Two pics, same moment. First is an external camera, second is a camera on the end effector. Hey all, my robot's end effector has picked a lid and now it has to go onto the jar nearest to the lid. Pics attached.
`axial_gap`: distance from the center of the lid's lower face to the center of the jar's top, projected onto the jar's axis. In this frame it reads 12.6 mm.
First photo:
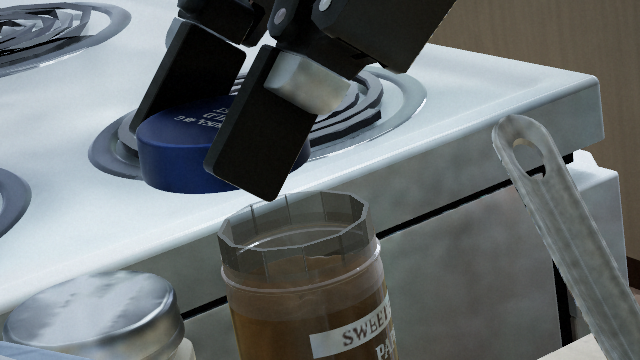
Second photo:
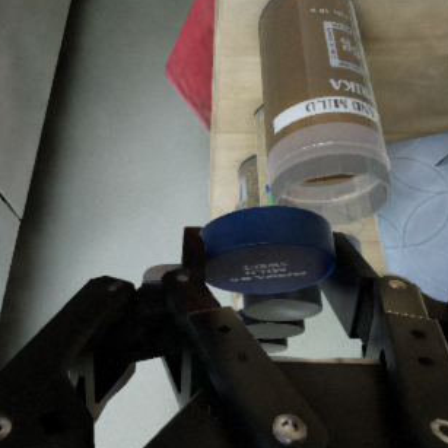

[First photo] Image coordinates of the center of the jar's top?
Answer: [293, 218]
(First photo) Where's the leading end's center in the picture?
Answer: [226, 162]
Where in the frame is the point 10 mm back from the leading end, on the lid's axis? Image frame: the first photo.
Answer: [221, 129]
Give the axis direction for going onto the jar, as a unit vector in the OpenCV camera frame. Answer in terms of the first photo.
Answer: [0.16, 0.93, 0.34]
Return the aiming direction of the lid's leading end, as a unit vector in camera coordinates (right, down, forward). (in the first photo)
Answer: [0.12, 0.93, 0.34]
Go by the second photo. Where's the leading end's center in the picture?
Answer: [263, 238]
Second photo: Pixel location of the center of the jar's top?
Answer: [331, 202]
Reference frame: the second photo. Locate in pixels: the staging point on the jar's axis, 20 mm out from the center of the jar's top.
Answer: [338, 253]
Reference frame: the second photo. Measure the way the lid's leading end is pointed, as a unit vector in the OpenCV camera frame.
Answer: [0.00, -0.85, 0.52]
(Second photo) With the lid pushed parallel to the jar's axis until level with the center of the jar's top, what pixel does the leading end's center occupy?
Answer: [261, 207]
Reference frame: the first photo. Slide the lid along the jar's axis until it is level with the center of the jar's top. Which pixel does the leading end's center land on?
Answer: [234, 203]
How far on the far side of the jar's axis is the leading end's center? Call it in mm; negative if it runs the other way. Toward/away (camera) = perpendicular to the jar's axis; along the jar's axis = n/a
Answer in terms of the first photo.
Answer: +20.5
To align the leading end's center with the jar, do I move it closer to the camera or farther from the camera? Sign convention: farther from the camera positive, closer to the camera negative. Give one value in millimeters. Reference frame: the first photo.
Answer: -20.5
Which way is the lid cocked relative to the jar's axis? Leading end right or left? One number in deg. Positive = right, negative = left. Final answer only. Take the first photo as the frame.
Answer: -2
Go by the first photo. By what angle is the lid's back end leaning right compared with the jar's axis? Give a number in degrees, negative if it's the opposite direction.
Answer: +2
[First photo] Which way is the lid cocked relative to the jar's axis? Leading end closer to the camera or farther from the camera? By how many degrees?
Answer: farther, 1°
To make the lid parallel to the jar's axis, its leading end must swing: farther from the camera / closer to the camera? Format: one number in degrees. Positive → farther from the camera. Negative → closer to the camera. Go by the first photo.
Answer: -1
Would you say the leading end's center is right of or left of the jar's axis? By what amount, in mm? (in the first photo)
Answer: left, 15.3 mm
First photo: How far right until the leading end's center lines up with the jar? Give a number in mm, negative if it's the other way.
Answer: +15.3
